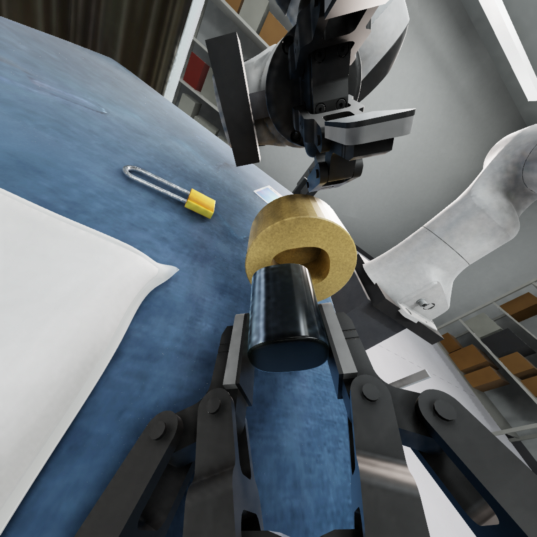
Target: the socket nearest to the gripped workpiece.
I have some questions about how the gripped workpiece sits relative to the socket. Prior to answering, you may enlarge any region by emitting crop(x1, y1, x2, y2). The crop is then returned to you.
crop(170, 220, 350, 400)
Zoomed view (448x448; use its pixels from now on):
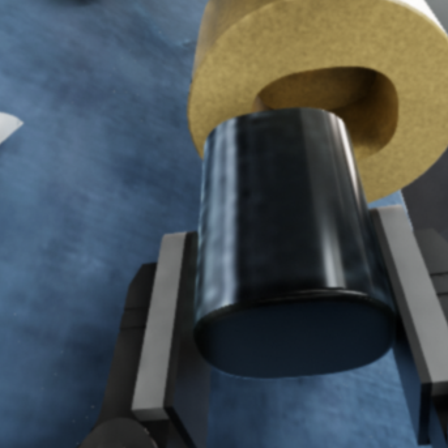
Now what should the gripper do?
Tilt the gripped workpiece's back end 2° towards the camera, pivoting on its leading end. Move the gripped workpiece 13.5 mm right and 1.2 mm towards the camera. Then guide it straight in.
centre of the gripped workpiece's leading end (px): x=277, y=155
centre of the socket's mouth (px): x=324, y=120
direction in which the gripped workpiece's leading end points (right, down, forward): [-0.02, -0.64, 0.77]
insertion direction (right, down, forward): [0.00, -0.61, 0.79]
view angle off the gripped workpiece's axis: 44°
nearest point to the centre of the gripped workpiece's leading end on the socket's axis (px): x=329, y=145
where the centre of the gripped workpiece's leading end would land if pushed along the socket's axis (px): x=276, y=130
